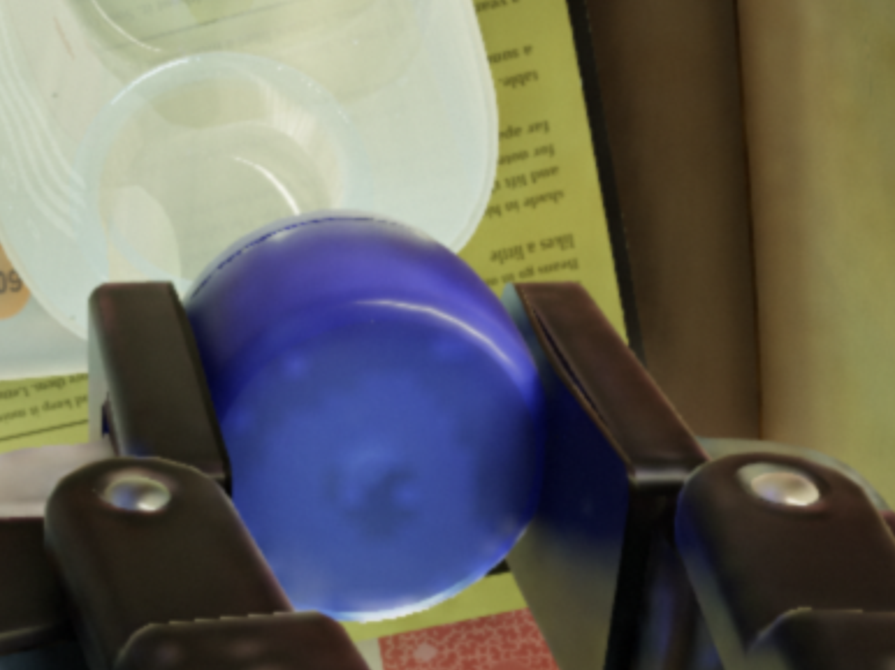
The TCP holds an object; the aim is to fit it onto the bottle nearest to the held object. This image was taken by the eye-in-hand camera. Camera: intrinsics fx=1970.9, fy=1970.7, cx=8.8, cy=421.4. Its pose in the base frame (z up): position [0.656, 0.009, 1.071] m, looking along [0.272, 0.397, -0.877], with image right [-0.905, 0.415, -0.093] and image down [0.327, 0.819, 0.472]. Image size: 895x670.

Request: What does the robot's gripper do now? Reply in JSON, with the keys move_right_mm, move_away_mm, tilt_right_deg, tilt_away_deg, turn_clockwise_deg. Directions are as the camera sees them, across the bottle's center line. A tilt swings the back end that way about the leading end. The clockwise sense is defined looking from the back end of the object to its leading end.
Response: {"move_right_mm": -9.2, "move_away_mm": 3.1, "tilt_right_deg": -7, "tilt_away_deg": 2, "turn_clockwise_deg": 0}
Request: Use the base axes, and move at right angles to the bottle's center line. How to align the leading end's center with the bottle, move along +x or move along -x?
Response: +x
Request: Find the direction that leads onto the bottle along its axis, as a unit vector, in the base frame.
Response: [0.00, 0.00, -1.00]
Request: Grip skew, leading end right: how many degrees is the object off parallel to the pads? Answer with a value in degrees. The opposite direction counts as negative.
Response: -1
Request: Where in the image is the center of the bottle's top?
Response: (220, 268)
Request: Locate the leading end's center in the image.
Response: (324, 359)
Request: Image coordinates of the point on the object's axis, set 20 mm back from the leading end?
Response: (368, 462)
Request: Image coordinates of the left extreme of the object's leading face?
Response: (160, 377)
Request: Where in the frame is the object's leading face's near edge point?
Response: (317, 204)
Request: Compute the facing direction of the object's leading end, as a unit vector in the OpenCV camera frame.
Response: [-0.03, -0.43, 0.90]
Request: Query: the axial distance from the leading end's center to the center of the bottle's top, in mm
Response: 28.1 mm
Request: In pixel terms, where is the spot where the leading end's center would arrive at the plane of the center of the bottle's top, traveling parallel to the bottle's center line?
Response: (310, 234)
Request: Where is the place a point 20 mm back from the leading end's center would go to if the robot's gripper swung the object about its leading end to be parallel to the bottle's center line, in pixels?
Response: (335, 472)
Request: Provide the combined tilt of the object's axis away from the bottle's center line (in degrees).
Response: 8°
